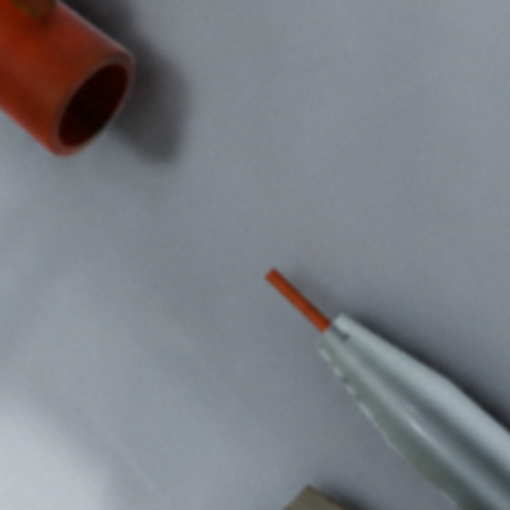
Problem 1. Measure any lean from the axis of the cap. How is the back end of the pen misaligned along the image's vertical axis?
Tilted down
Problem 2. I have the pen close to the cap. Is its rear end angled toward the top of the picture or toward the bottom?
Bottom
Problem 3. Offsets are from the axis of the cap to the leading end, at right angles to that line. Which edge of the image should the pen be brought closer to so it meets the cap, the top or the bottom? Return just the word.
top
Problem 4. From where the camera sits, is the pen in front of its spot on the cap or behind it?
behind
